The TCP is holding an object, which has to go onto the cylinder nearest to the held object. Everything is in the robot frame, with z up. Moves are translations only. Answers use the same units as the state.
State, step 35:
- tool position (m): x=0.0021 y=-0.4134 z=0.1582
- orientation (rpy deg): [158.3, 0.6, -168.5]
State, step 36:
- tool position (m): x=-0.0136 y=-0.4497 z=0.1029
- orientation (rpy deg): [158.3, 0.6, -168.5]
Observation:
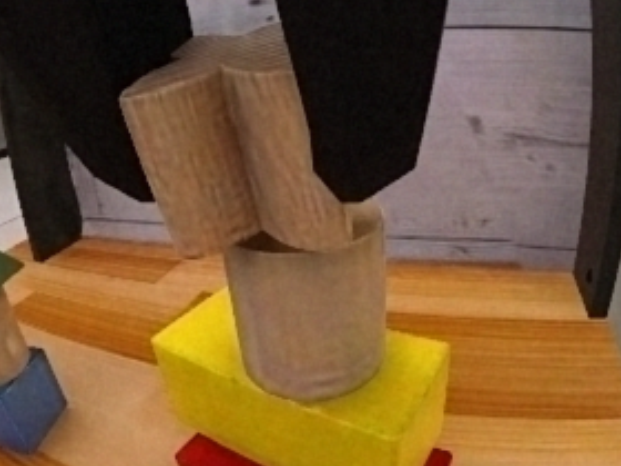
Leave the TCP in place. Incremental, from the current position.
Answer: x=0.0000 y=0.0000 z=0.0000
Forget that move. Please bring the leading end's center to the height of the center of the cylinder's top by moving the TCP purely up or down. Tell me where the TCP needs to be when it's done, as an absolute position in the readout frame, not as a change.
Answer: x=-0.0136 y=-0.4497 z=0.0976
